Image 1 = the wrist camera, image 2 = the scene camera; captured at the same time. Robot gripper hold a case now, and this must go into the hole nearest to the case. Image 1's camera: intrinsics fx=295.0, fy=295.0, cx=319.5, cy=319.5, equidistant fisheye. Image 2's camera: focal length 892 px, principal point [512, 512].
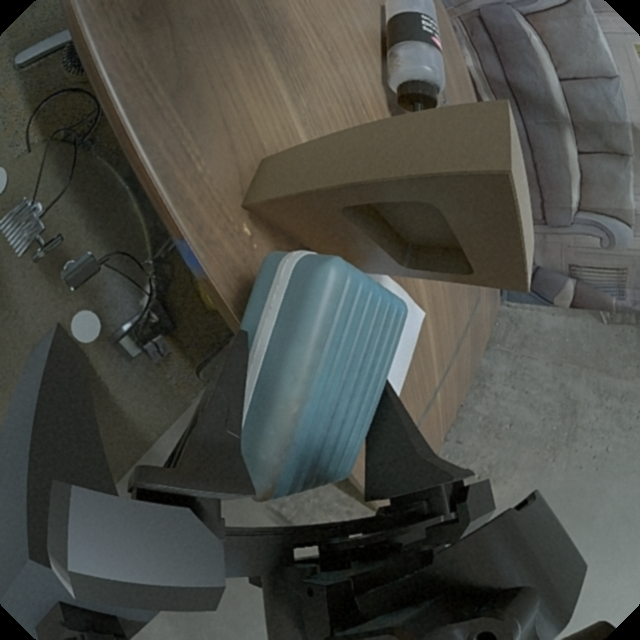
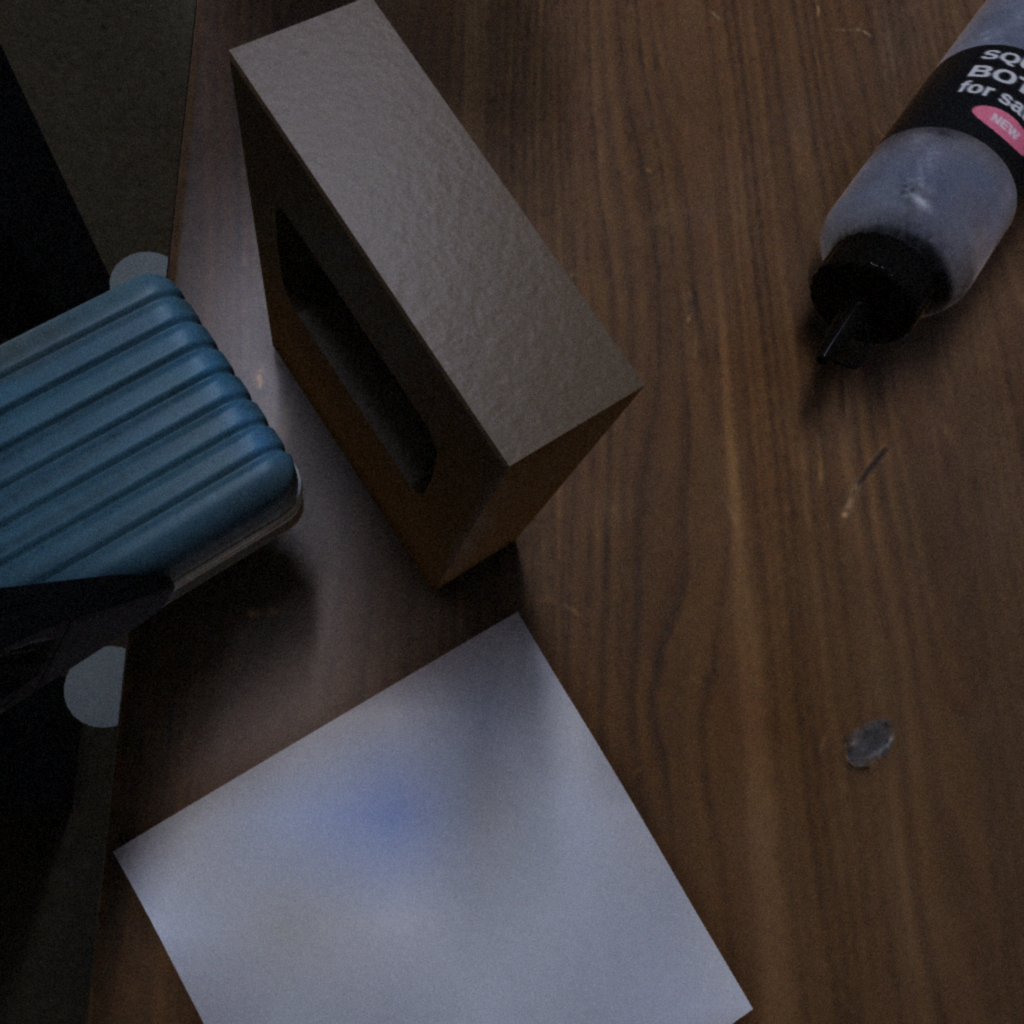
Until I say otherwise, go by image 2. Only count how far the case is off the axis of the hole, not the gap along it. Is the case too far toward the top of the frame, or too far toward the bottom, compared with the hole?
Too far toward the top
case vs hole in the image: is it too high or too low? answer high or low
high
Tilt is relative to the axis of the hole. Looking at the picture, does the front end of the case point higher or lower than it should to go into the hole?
higher
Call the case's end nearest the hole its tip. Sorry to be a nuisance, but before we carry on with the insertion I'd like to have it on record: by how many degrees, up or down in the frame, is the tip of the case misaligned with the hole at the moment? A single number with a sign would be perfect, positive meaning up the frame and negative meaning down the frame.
+2°
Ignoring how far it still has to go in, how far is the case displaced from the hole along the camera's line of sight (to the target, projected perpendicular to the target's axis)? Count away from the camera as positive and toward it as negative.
+29.8 mm
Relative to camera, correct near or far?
Near
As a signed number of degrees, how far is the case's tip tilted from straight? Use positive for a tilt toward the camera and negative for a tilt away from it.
+2°
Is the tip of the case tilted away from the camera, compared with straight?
No
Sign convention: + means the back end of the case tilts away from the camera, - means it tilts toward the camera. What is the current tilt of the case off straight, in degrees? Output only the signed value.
+2
